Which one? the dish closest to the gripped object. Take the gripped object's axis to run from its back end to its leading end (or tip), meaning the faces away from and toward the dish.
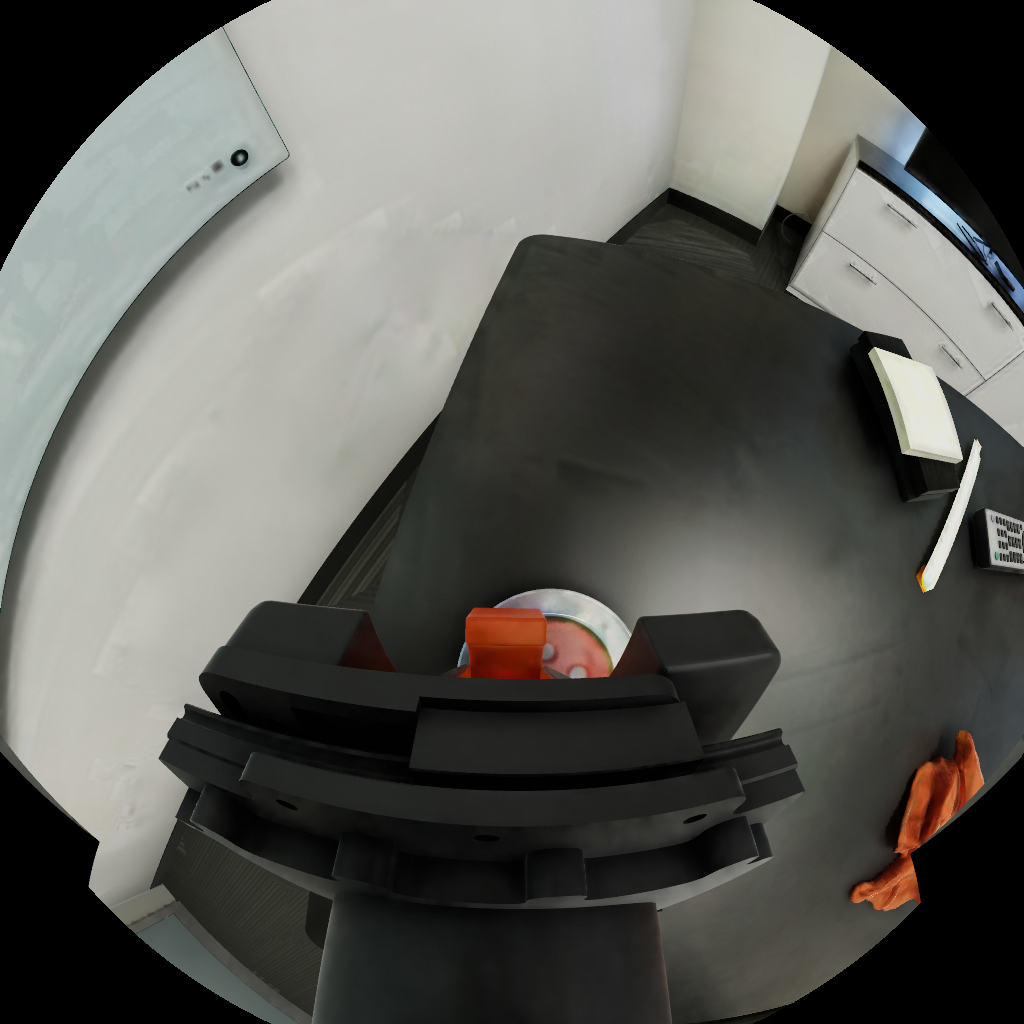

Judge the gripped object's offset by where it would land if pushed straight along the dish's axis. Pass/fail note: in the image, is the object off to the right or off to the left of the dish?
Off to the left
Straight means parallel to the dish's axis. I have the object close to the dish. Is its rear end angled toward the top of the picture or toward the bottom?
Bottom
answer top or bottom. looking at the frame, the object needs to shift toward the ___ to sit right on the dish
bottom
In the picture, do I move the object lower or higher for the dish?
Move it lower in the picture.
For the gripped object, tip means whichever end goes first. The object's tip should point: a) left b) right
b
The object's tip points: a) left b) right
a
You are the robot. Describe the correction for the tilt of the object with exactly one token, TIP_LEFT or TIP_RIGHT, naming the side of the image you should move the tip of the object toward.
TIP_RIGHT
